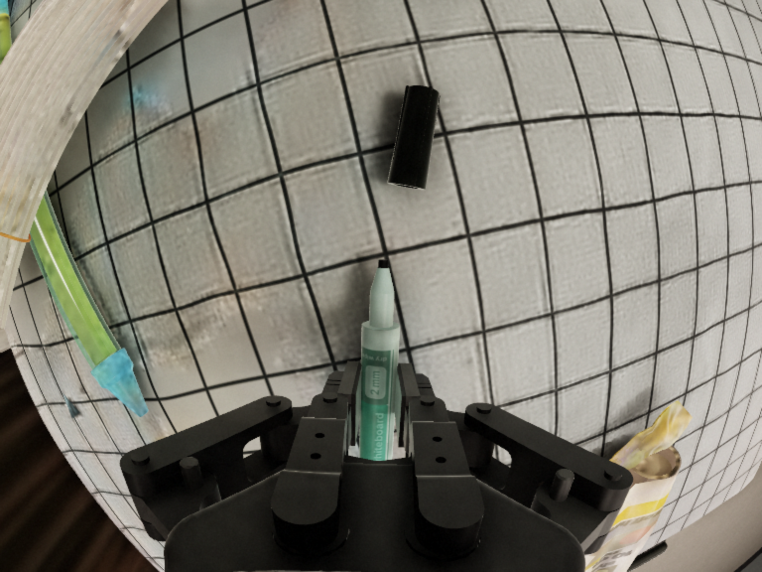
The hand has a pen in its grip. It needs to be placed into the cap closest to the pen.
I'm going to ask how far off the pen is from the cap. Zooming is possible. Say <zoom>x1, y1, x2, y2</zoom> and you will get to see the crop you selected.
<zoom>260, 140, 490, 370</zoom>
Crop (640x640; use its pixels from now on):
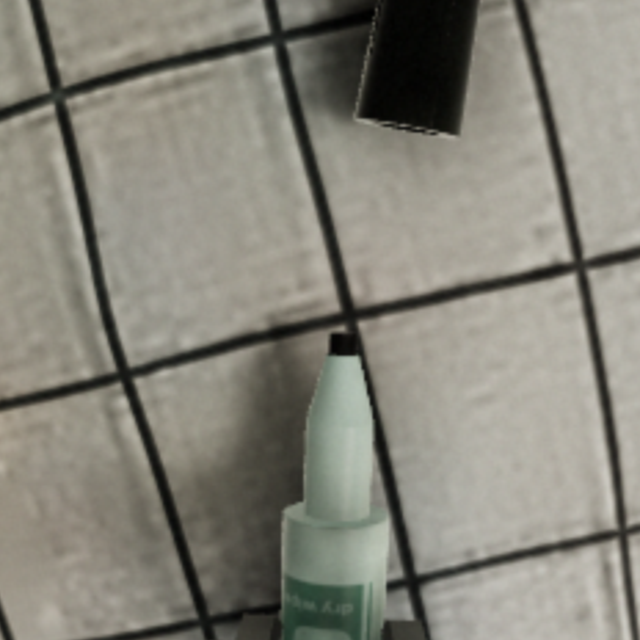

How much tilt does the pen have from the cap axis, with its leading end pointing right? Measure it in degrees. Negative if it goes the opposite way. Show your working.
Leading end at (343, 333)
30 mm back along its center line: (335, 530)
If it were straight, that would be at (309, 523)
The difference has a component of 26.8 px right
At about 6.54 px/mm, that's 26.8 / 6.54 = 4.1 mm
Its tail end leans asin(4.1 / 30) = 8° that way, so its leading end points left
=> -8

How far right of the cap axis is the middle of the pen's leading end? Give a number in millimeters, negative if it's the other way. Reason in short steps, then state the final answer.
Leading end at (343, 333), cap at (407, 129)
Gap along the axis ≈ 31.0 mm
Pushed straight in, it lands at (380, 123)
Its miss has a component of 27.8 px left
Scale that way ≈ 6.94 px/mm
Offset = 27.8 / 6.94 = 4.0 mm
=> -4.0

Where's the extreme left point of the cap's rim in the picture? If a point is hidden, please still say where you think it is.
(372, 122)

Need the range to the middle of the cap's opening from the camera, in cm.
14.3 cm

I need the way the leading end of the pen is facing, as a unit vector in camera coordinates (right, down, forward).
[0.04, -0.99, -0.16]
